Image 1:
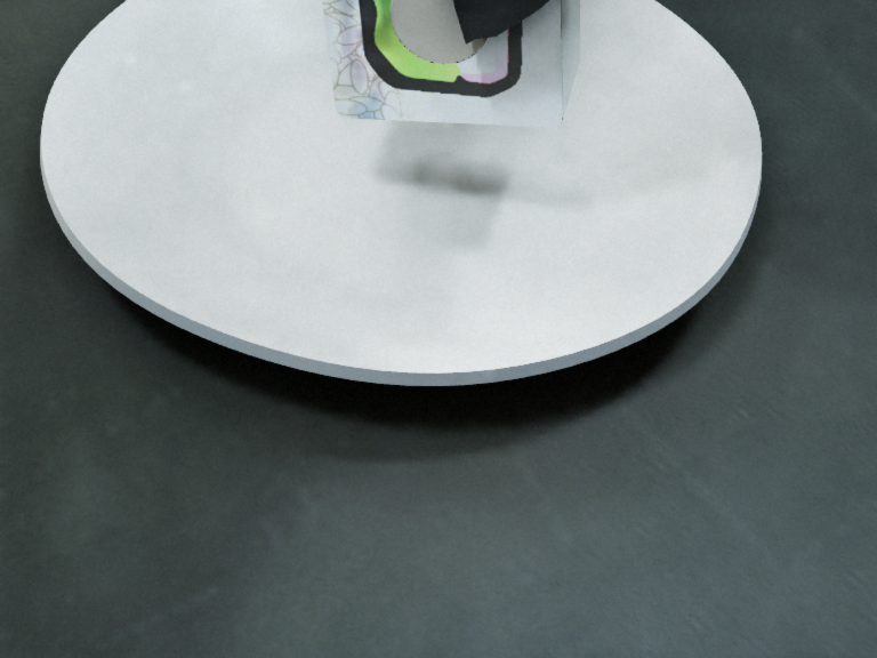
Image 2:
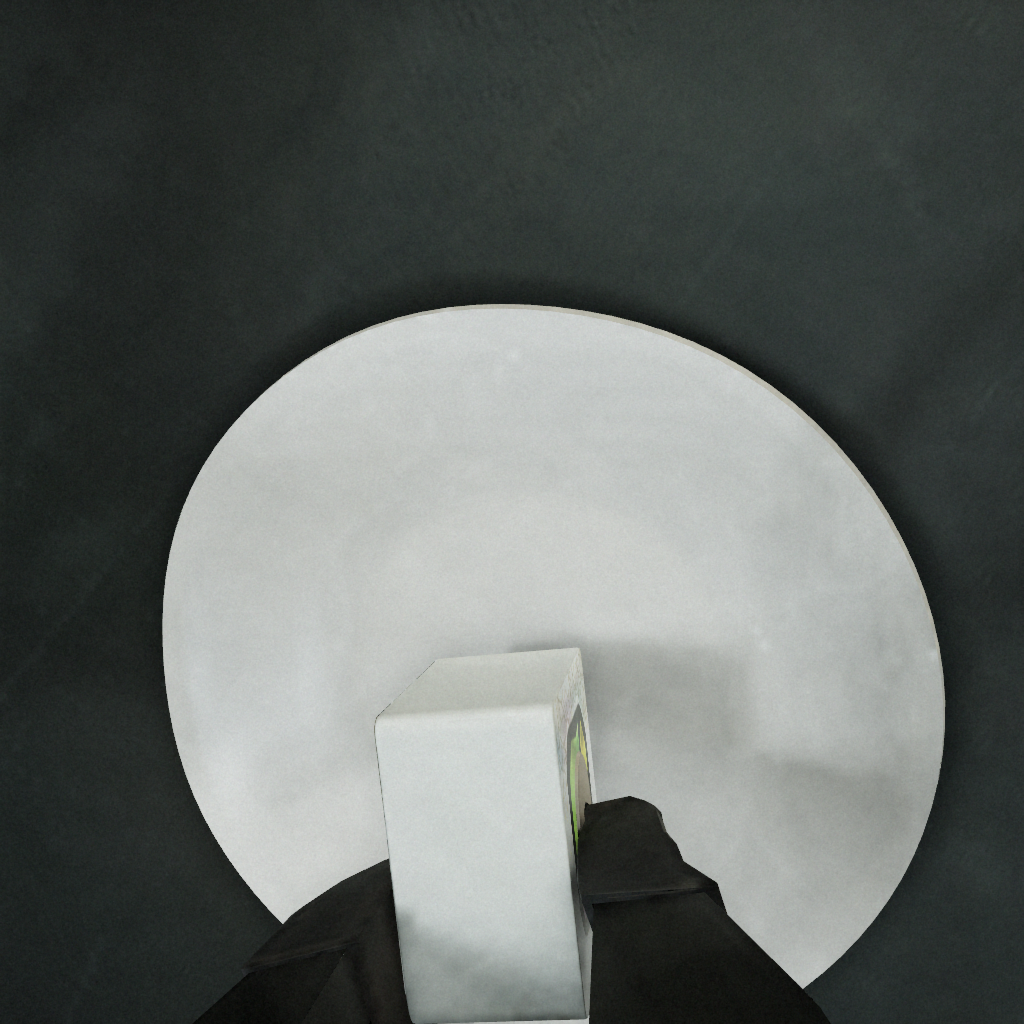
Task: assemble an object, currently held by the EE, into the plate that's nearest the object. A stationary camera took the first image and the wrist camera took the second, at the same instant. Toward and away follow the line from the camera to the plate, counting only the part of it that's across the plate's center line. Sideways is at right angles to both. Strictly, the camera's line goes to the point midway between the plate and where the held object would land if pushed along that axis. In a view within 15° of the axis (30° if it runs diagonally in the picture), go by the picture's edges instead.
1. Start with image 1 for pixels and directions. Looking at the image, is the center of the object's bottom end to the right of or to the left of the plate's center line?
right

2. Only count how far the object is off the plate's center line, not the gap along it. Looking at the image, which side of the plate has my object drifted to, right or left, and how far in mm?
Right, 8.7 mm

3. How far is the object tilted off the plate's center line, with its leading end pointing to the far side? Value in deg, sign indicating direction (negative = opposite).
-8.4

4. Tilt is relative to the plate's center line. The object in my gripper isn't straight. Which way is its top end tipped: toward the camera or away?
Away from the camera.

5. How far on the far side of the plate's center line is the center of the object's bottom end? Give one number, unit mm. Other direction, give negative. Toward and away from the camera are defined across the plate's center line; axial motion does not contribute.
-0.4

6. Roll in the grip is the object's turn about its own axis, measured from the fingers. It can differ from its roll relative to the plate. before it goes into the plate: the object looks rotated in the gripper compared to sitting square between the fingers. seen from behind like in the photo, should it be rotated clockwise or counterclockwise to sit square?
counterclockwise

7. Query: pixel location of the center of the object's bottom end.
[460, 92]

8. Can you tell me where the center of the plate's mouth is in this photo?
[407, 112]

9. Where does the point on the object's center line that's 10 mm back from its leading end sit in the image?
[457, 37]

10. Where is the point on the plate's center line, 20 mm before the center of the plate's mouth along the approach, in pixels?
[413, 12]

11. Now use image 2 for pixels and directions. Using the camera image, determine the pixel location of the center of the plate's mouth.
[516, 707]

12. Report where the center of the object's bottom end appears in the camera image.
[522, 775]

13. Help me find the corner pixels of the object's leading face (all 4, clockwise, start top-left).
[439, 656], [580, 645], [606, 894], [467, 900]

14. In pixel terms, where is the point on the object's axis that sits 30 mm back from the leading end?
[489, 849]

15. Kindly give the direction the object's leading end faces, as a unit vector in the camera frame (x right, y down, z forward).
[0.15, -0.07, 0.99]

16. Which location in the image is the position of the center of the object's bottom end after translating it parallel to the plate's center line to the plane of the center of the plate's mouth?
[530, 759]

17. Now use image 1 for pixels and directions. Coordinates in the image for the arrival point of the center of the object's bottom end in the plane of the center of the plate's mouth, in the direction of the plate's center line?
[458, 117]

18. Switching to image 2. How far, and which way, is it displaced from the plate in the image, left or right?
5.8 mm right
